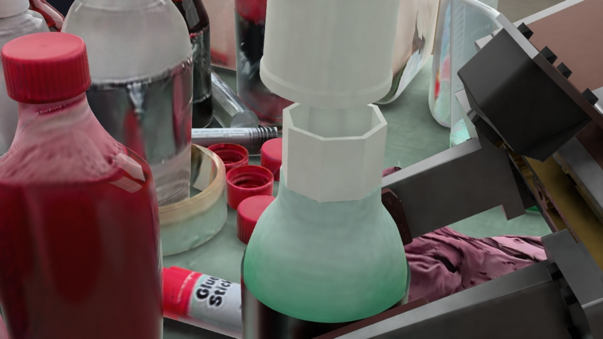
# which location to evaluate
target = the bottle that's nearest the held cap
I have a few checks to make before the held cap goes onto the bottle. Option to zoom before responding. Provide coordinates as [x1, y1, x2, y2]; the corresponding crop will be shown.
[220, 0, 480, 260]
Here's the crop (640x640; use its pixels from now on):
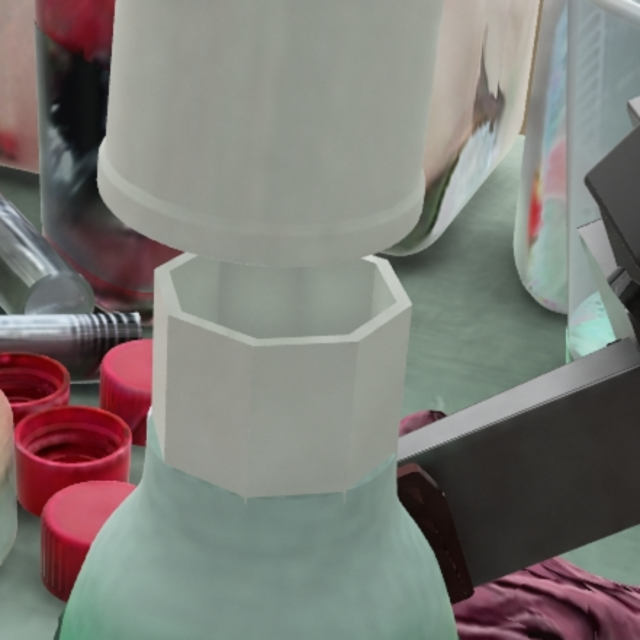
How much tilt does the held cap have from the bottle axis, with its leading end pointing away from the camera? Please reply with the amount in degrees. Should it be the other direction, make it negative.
1
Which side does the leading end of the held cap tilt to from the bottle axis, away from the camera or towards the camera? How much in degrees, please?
away, 1 degree
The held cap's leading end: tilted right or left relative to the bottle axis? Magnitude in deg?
left, 3 degrees
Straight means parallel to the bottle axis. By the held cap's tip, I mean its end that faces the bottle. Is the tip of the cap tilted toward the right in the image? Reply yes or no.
no
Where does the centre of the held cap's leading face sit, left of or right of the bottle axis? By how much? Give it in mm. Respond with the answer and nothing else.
left, 2.8 mm
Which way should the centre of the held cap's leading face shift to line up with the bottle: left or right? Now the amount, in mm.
right, 2.8 mm
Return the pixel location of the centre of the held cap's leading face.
(258, 201)
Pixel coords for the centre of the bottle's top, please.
(282, 286)
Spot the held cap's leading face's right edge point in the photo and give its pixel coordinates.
(419, 217)
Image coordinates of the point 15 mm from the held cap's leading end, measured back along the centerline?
(273, 53)
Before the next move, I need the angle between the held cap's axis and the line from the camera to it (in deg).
65 degrees
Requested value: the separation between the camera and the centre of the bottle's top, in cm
17.7 cm
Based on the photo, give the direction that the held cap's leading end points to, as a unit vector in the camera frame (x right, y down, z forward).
[-0.08, 0.85, 0.53]
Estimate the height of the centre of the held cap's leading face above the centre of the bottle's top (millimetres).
9.0 mm
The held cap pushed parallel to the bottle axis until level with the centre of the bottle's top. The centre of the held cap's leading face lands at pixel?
(253, 285)
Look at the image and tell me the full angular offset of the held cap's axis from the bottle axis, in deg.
3 degrees
